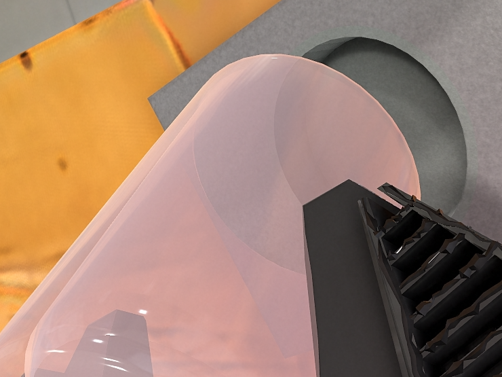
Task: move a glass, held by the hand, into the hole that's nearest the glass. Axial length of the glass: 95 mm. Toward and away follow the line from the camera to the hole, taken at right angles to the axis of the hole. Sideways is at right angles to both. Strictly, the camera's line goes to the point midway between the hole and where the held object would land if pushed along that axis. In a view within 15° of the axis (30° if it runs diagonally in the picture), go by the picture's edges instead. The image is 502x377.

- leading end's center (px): (299, 176)
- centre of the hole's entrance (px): (363, 147)
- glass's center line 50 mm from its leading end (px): (241, 300)
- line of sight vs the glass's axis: 29.9°
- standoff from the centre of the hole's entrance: 43.1 mm
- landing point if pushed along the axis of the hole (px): (354, 144)
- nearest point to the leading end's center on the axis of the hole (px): (310, 180)
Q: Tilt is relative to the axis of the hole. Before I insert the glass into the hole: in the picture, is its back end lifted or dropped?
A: Dropped
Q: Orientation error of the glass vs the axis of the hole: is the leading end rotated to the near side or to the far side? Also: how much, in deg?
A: far side, 2.0°
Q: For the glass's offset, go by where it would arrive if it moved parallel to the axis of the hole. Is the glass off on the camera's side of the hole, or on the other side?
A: the other side
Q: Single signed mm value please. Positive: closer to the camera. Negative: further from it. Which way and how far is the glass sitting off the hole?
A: -2.0
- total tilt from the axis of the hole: 16.7°
